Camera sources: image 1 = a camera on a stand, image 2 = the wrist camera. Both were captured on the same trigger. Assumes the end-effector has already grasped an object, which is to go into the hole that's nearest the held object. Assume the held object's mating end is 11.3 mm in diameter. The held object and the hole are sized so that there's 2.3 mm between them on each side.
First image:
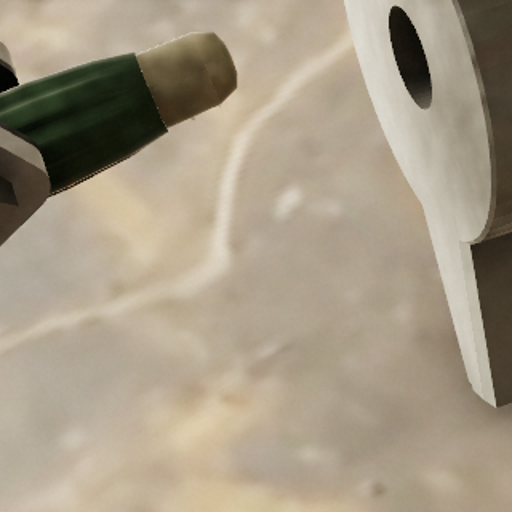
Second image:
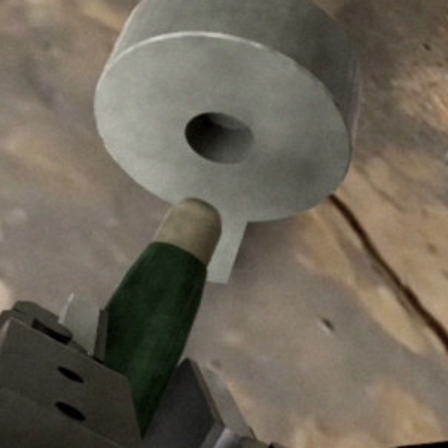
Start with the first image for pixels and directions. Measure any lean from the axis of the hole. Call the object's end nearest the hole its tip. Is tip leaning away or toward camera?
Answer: toward

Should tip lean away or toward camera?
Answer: away

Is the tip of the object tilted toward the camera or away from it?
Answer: toward

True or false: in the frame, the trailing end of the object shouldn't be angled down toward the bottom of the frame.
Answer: True

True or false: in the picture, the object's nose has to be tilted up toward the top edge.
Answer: False

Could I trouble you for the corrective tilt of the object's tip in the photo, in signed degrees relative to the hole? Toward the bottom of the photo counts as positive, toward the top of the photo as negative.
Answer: +5°

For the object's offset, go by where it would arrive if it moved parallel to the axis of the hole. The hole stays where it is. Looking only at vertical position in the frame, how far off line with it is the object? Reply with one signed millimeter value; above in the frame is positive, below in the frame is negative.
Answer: +7.8 mm

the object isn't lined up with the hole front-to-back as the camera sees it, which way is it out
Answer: forward, toward the camera

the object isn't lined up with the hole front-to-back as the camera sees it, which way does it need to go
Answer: back, away from the camera

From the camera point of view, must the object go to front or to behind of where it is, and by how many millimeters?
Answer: To behind, 4.8 mm
